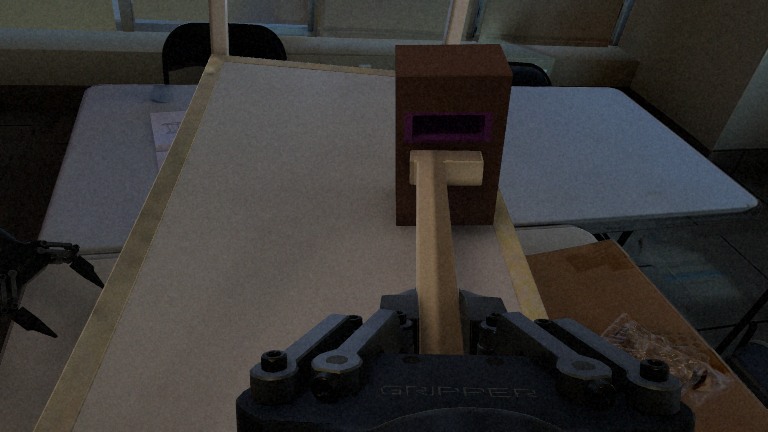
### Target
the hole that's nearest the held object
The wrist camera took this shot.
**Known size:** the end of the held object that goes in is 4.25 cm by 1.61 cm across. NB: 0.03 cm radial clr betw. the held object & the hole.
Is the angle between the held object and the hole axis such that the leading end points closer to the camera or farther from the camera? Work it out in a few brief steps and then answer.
Leading end at (445, 162)
50 mm back along its center line: (449, 202)
If it were straight, that would be at (452, 211)
The difference has a component of 9.7 px closer to the camera
At about 1.5 px/mm, that's 9.7 / 1.5 = 6.5 mm
Its rear end leans asin(6.5 / 50) = 7° that way, so its leading end points farther from the camera
Final answer: farther

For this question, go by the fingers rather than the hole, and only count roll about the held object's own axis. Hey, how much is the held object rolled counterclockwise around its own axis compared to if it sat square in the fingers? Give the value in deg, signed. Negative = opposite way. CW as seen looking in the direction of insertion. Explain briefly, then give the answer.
Across its leading end, its midline runs from (409, 161) to (480, 162)
Square in the fingers, that would run from (409, 161) to (480, 162)
So it's rolled about 0°
Final answer: 0

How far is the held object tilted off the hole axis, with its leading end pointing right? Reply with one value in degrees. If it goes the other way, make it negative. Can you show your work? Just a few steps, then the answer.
Leading end at (445, 162)
50 mm back along its center line: (449, 202)
If it were straight, that would be at (452, 211)
The difference has a component of 1.7 px left
At about 1.89 px/mm, that's 1.7 / 1.89 = 0.9 mm
Its rear end leans asin(0.9 / 50) = 1° that way, so its leading end points right
Final answer: 1

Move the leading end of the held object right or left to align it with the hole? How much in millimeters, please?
5.2 mm right

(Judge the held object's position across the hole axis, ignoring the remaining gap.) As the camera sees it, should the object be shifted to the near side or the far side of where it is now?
the near side
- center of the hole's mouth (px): (448, 127)
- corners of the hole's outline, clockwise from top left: (412, 115), (485, 114), (483, 139), (412, 140)
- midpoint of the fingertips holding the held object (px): (436, 292)
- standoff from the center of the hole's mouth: 10.5 mm
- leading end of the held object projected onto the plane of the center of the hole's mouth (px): (443, 152)
